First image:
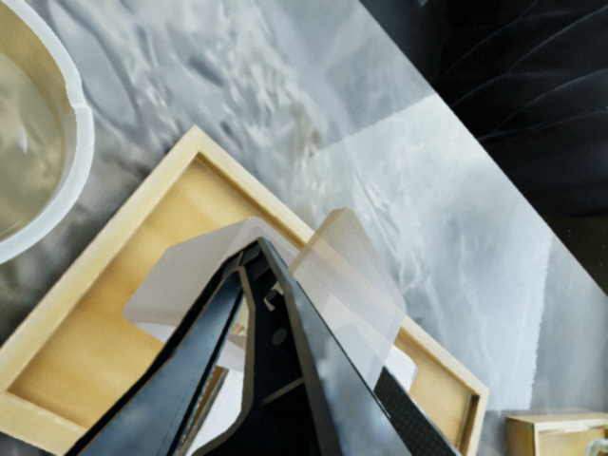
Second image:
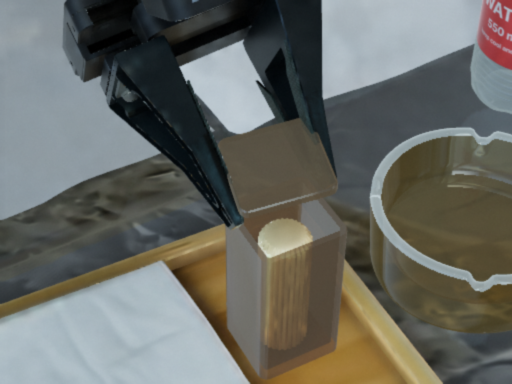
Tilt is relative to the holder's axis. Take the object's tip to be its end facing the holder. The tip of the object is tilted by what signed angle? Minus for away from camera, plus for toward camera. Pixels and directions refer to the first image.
+10°
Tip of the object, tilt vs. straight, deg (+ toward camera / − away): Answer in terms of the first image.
10°
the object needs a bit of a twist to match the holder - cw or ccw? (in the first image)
ccw
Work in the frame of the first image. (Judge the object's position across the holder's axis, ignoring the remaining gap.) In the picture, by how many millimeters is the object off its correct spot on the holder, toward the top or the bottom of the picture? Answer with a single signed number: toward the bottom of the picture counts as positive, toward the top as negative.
+2.7 mm
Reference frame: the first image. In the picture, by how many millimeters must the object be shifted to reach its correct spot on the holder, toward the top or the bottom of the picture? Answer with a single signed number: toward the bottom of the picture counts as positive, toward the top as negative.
-2.7 mm
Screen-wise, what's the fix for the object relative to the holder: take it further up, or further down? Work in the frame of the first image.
Take it further up on the screen.
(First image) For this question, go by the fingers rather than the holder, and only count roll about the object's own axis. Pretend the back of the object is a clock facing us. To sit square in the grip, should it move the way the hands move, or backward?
It should move backward, 12°.
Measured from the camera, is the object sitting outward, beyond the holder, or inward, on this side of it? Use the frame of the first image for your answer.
Outward
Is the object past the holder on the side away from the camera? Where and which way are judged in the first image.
Yes
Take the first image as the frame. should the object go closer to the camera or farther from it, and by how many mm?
closer to the camera, 3.5 mm
